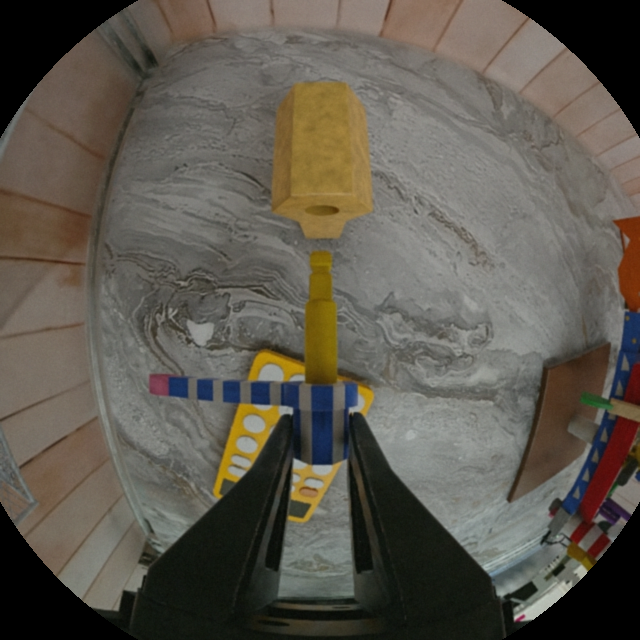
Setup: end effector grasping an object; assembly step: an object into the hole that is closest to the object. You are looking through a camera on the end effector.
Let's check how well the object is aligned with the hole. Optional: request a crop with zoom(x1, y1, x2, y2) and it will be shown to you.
zoom(190, 140, 420, 370)
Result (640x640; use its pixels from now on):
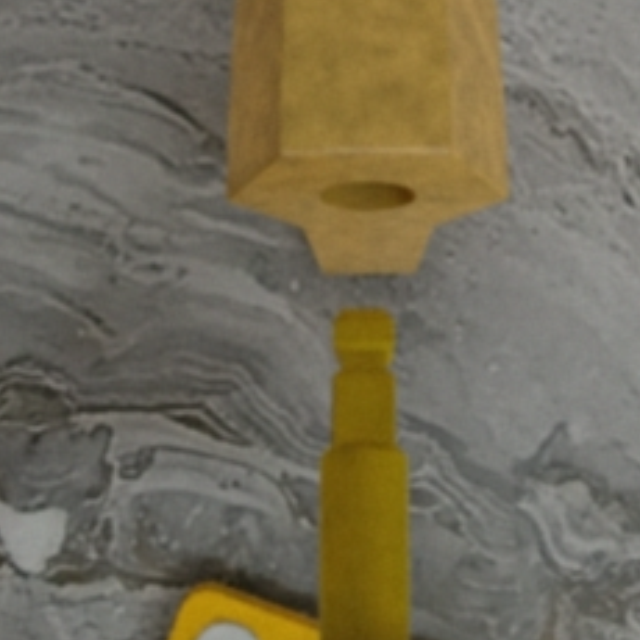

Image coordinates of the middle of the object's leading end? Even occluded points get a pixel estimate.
(363, 316)

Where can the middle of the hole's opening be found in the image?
(367, 196)

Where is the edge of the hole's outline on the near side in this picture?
(367, 181)

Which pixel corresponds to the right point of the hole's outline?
(416, 197)

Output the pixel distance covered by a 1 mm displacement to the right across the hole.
6.5

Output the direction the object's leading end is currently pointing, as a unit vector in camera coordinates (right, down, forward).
[0.00, -0.99, 0.16]

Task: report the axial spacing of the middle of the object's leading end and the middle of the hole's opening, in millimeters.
19.5

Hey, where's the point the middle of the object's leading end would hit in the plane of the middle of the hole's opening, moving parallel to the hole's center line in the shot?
(362, 189)

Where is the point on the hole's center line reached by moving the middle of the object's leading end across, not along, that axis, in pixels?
(368, 320)

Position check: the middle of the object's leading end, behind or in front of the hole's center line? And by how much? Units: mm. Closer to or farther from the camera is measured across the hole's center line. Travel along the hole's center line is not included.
3.8 mm in front

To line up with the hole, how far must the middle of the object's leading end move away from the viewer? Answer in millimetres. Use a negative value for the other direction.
3.8

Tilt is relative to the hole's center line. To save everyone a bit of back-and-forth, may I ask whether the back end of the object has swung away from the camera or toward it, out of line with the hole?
Toward
